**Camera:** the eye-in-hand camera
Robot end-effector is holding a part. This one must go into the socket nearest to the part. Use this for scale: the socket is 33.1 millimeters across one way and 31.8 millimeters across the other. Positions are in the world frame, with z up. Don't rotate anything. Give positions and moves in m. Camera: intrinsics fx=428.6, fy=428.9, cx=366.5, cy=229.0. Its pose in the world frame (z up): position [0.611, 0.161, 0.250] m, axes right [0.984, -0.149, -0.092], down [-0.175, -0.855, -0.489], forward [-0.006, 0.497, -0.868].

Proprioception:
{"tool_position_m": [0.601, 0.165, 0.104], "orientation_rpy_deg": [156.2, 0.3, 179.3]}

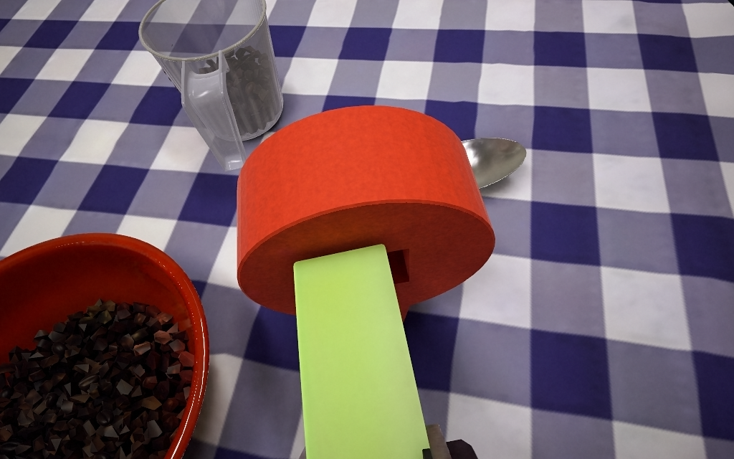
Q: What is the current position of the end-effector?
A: [0.601, 0.165, 0.104]
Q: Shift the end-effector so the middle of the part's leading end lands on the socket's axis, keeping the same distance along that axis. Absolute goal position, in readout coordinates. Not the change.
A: [0.609, 0.165, 0.091]
